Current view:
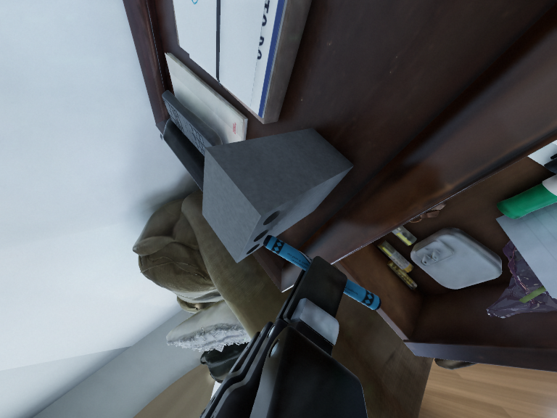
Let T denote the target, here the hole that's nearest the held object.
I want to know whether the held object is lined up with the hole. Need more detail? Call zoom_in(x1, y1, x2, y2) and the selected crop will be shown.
zoom_in(220, 200, 320, 300)
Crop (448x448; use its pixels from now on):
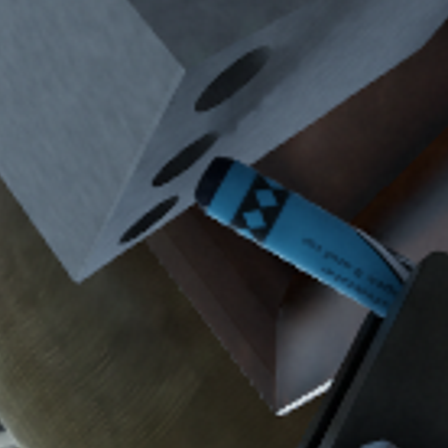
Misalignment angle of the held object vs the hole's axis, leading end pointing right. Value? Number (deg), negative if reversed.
-21
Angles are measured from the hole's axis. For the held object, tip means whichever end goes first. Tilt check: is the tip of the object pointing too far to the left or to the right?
left
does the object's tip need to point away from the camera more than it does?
yes
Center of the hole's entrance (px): [186, 159]
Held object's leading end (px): [201, 174]
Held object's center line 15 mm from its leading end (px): [297, 230]
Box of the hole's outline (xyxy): [151, 130, 219, 187]
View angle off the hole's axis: 78°
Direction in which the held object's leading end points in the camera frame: [-0.87, -0.49, 0.06]
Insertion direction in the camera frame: [-0.63, -0.73, 0.26]
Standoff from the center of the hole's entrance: 3 mm
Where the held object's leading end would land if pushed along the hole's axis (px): [190, 160]
